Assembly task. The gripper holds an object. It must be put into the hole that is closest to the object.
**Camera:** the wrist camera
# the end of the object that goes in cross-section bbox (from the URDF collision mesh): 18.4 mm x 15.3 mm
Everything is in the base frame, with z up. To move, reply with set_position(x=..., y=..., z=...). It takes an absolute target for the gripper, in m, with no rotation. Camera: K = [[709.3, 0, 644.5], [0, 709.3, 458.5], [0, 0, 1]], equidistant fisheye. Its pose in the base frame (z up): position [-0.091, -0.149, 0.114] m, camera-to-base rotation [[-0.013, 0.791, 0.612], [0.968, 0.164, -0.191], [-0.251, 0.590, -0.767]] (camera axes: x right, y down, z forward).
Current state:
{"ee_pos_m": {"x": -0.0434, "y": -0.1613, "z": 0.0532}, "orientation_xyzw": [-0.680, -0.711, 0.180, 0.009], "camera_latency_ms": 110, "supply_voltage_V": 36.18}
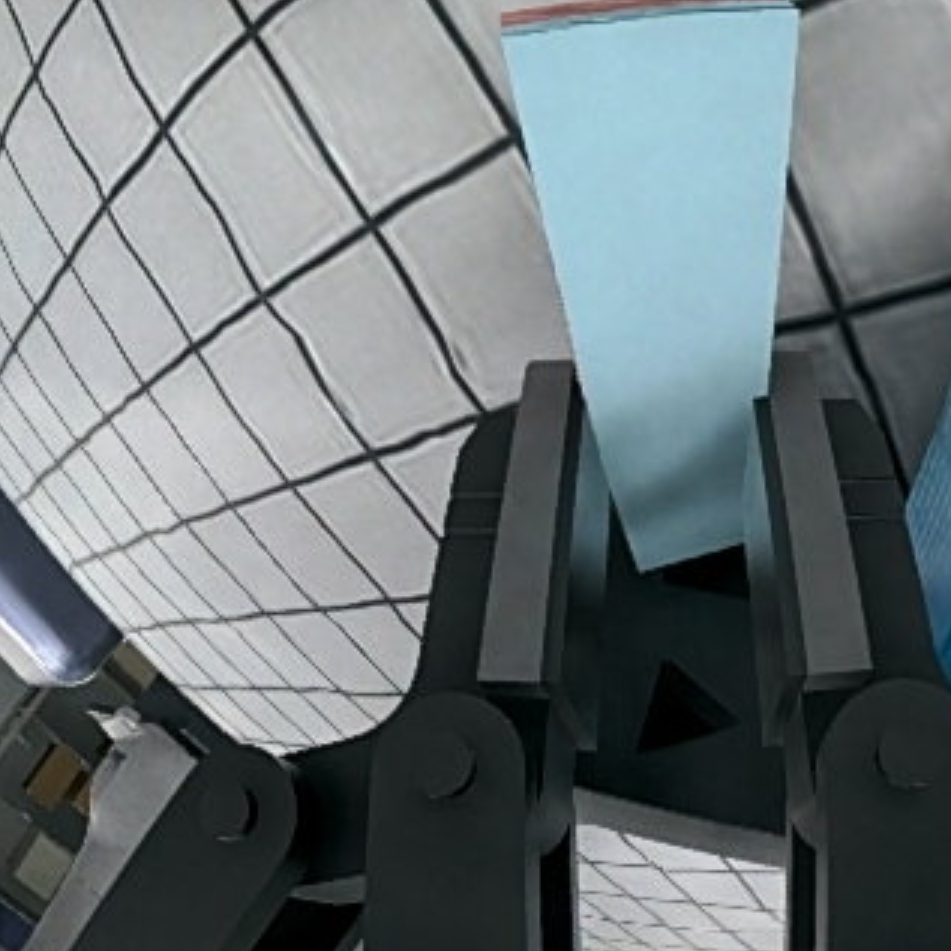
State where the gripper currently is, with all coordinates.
{"x": -0.0434, "y": -0.1613, "z": 0.0532}

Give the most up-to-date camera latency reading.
110 ms
